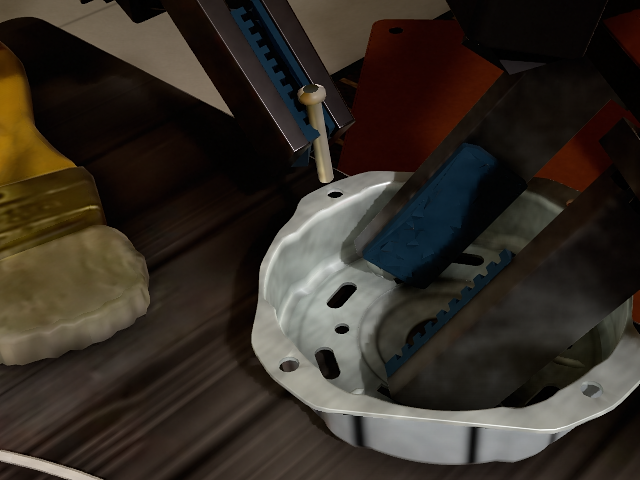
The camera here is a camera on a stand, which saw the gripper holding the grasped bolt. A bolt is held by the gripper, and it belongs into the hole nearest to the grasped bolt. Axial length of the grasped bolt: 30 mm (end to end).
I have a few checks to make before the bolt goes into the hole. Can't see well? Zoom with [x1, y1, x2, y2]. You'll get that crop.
[280, 110, 410, 240]
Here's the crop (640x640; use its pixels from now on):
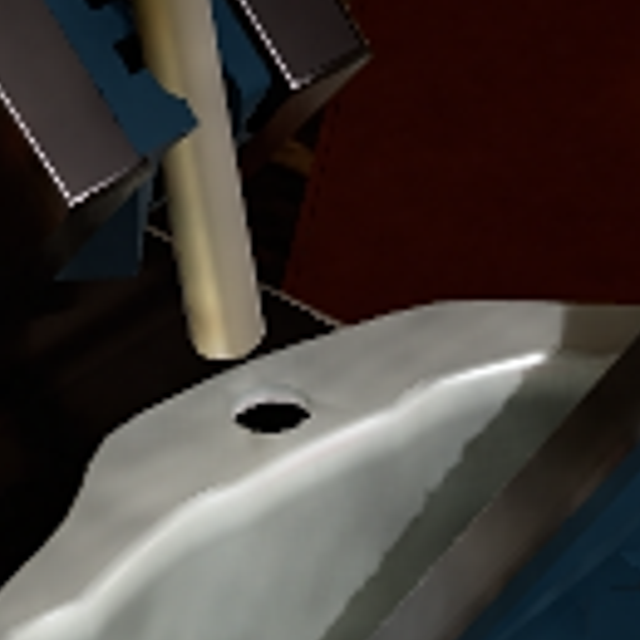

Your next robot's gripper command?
Swing the bolt's top 4° right and 3° to the far side, pivoting on its bottom. Shift the bolt 2.1 mm right and 2.6 mm to the near side. Then slide it straight in.

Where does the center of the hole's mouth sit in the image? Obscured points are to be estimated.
[271, 409]

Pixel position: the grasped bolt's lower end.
[229, 343]

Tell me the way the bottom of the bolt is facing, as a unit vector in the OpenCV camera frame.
[0.14, 0.73, 0.67]

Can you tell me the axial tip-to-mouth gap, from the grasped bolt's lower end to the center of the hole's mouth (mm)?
2.9

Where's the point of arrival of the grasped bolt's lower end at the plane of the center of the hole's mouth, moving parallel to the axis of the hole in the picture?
[232, 385]

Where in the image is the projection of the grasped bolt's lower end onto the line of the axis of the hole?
[268, 367]

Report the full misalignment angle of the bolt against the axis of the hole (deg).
5
